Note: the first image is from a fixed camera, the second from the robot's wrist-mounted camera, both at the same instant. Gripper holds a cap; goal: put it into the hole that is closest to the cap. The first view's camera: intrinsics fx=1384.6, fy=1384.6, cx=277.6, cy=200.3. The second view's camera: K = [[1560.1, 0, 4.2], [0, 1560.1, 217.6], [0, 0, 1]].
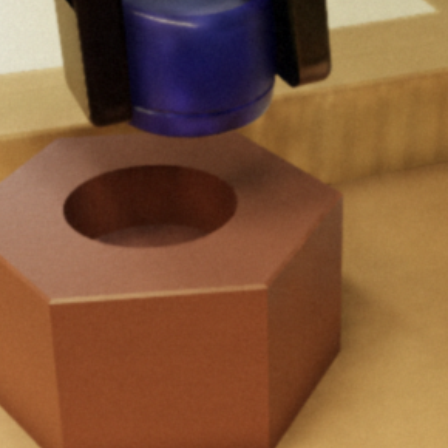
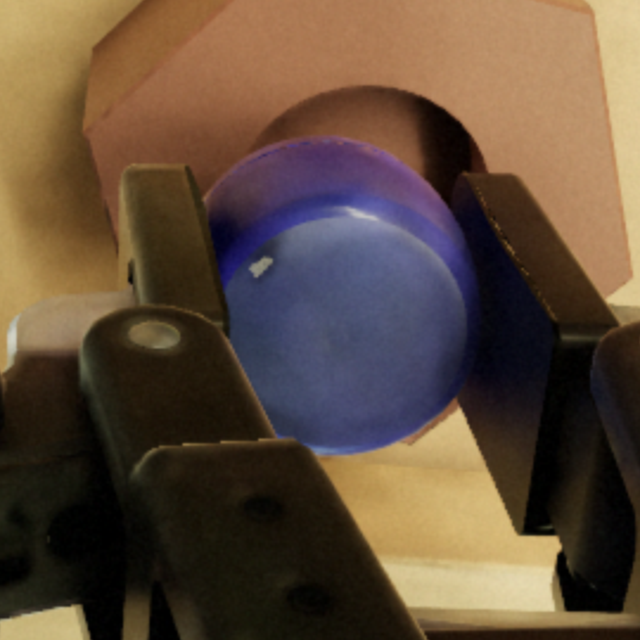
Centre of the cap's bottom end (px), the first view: [189, 97]
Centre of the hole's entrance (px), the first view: [150, 203]
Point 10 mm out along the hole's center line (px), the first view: [147, 155]
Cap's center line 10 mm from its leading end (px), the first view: [188, 46]
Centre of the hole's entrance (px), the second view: [359, 207]
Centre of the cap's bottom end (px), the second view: [315, 260]
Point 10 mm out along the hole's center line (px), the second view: [369, 240]
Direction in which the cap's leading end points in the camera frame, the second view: [0.08, -0.31, 0.95]
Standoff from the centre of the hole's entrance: 21.0 mm
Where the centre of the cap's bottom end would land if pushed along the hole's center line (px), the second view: [299, 188]
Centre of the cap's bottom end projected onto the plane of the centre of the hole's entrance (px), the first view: [193, 201]
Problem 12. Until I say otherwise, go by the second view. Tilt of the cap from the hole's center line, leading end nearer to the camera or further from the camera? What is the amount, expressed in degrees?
5° further
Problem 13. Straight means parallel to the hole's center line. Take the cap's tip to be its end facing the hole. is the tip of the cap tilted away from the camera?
yes
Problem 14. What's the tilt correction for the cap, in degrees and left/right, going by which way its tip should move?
2° right
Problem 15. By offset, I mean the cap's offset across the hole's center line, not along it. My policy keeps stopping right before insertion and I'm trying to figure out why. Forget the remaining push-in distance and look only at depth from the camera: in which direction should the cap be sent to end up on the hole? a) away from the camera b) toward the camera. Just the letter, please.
a
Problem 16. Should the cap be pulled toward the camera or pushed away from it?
pushed
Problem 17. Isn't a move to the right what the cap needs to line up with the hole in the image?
Yes
